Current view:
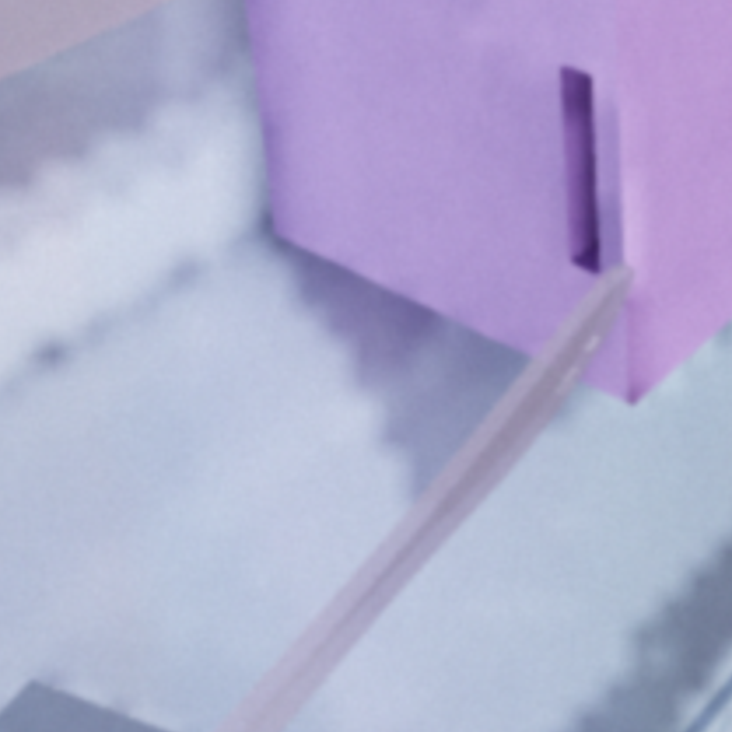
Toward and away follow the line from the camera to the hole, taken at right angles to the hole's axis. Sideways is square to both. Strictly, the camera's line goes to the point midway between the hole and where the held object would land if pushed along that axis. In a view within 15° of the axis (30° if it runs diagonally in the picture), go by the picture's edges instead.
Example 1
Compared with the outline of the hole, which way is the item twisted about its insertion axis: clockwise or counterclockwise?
It's twisted clockwise.
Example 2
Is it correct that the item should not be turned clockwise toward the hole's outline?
Yes
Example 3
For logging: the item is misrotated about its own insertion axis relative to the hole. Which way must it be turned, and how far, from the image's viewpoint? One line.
counterclockwise 22 degrees
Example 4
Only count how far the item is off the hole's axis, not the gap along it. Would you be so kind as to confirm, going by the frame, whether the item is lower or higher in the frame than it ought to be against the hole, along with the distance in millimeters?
Lower, 13.6 mm
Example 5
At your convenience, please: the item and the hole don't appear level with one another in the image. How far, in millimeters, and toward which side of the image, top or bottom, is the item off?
Toward the bottom, 13.6 mm
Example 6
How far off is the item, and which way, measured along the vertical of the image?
13.6 mm toward the bottom
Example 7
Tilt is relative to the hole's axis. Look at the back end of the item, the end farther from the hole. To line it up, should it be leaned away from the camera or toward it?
Away
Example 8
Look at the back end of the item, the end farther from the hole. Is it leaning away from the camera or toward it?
Toward it
